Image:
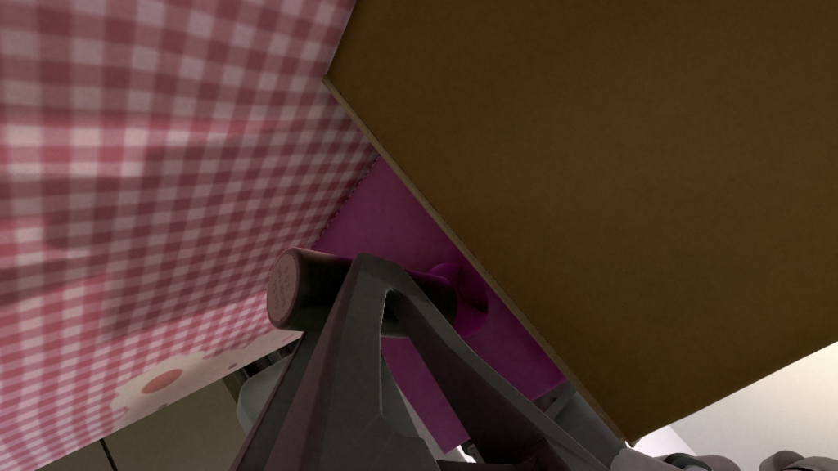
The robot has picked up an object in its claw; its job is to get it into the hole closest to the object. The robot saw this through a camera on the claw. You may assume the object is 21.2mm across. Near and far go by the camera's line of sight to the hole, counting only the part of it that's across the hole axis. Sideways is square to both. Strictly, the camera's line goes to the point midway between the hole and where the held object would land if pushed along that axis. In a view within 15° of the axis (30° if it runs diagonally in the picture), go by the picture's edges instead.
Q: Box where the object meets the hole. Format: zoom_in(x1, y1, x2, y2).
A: zoom_in(250, 181, 540, 471)
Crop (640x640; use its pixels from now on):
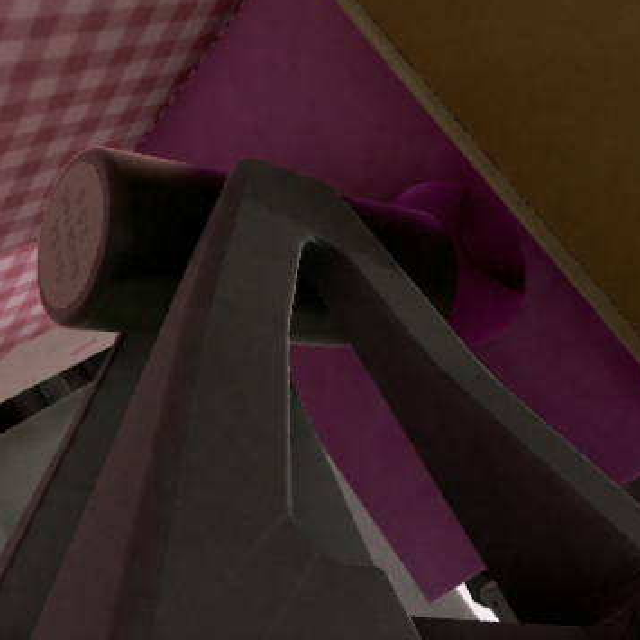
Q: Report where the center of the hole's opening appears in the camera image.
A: [447, 264]
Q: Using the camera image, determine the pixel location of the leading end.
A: [407, 279]
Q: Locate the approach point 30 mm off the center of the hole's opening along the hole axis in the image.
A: [332, 327]
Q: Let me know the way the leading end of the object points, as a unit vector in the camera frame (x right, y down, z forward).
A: [0.75, 0.21, 0.63]
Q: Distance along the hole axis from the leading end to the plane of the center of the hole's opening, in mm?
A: 5 mm
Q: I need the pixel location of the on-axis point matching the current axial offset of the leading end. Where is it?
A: [429, 274]
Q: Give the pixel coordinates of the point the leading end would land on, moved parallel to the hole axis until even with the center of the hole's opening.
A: [425, 270]
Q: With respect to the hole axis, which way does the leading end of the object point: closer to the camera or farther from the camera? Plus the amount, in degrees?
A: 5° closer
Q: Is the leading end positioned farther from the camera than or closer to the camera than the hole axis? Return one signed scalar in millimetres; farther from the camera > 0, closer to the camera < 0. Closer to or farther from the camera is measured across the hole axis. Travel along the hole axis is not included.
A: +4
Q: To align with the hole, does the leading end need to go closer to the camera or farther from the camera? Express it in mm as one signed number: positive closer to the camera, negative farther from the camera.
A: +4
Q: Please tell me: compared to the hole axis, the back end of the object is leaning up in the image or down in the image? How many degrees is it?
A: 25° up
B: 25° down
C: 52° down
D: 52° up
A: A
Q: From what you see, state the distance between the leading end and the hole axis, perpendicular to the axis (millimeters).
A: 4
